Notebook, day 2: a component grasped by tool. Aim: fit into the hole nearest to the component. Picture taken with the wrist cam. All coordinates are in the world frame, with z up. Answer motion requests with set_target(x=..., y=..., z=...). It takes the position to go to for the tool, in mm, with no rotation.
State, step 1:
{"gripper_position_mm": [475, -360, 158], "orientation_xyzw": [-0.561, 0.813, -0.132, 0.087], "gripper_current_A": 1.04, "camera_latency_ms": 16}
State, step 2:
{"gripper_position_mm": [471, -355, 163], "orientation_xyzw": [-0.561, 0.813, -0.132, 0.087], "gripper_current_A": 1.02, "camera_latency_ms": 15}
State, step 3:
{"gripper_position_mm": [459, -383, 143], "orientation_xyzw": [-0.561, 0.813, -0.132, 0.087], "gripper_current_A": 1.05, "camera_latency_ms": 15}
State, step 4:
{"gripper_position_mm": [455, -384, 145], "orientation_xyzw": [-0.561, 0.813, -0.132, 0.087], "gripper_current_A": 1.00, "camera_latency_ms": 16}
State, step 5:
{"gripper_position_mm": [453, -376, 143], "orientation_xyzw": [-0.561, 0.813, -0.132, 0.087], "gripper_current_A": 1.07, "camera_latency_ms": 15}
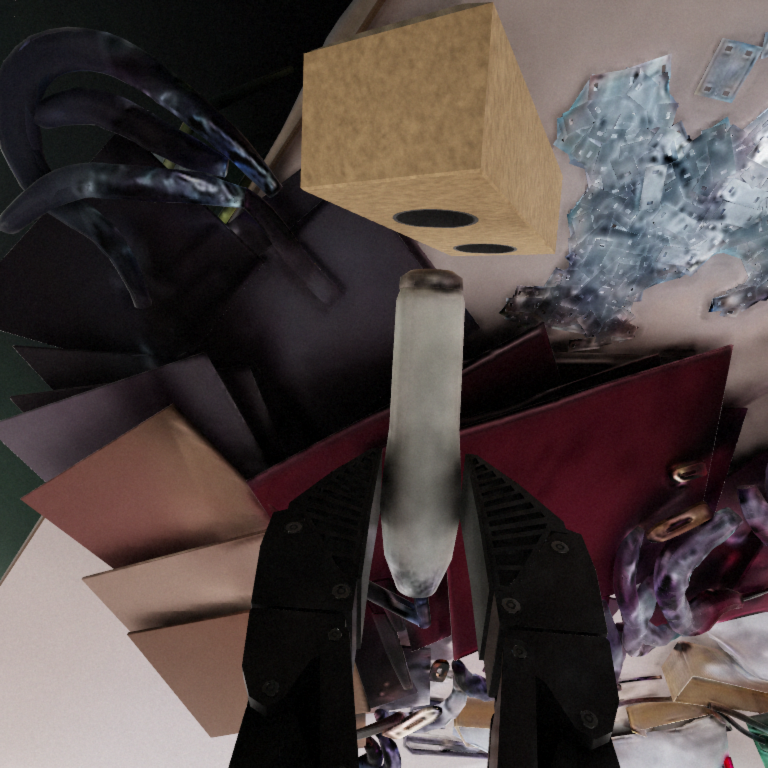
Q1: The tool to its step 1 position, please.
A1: set_target(x=475, y=-360, z=158)

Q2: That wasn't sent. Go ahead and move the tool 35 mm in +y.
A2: set_target(x=453, y=-341, z=143)
